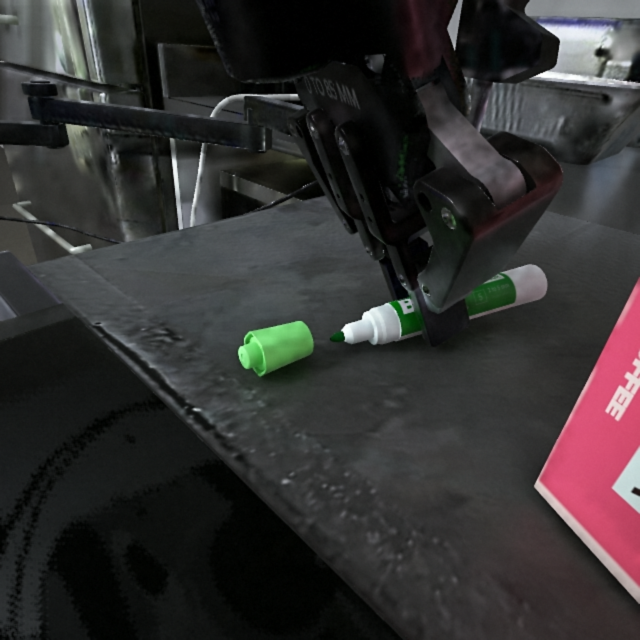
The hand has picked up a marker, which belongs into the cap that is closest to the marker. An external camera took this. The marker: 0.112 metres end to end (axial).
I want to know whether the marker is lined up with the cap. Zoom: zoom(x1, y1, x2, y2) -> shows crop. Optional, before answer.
zoom(250, 270, 390, 410)
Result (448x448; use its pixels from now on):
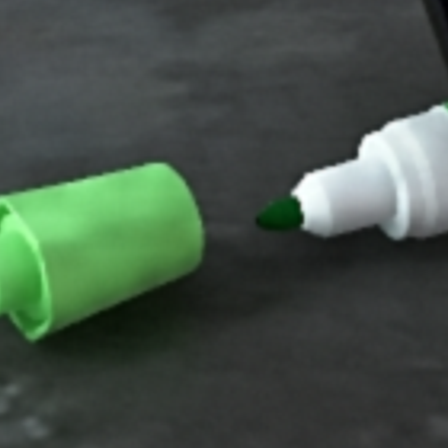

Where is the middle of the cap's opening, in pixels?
(171, 217)

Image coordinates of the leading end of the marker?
(257, 222)

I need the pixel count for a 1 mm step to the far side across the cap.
3.6

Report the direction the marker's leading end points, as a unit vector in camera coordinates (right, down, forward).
[-0.93, 0.25, -0.28]

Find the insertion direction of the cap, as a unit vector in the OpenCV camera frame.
[-0.82, 0.26, -0.51]

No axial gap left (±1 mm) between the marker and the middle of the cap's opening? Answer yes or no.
no

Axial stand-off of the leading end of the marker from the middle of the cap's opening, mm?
12.3 mm

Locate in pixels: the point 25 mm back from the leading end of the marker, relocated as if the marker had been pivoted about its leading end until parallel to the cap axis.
(396, 174)

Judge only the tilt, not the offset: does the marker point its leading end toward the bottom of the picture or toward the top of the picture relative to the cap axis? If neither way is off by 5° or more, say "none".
none

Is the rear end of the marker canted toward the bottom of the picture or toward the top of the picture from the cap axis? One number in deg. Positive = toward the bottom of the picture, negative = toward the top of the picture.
3

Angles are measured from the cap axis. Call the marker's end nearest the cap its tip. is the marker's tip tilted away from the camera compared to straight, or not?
yes

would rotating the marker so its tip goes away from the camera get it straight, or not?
no
